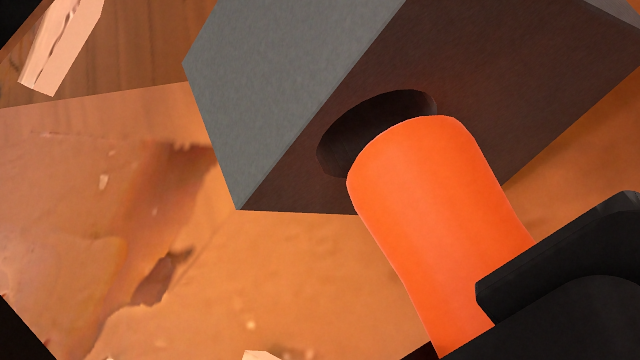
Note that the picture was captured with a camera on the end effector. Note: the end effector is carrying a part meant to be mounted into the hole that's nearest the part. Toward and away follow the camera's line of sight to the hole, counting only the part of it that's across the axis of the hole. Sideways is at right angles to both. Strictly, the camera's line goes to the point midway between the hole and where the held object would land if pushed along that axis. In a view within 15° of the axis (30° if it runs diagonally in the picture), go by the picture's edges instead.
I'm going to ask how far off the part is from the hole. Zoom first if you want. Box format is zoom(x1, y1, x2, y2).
zoom(230, 0, 510, 280)
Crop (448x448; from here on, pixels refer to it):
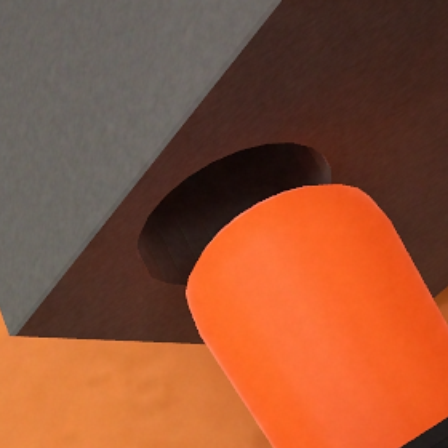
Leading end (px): (275, 247)
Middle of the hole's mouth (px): (235, 218)
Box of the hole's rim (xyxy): [136, 142, 331, 285]
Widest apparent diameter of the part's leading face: 199 px
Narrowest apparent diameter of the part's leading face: 97 px
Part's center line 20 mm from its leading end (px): (335, 347)
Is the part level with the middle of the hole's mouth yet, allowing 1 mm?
No
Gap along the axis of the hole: 8.7 mm
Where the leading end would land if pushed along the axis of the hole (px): (252, 206)
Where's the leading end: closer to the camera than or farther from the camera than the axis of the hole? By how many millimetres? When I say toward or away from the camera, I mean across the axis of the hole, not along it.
0.7 mm closer
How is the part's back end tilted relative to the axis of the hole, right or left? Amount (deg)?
1 degree right
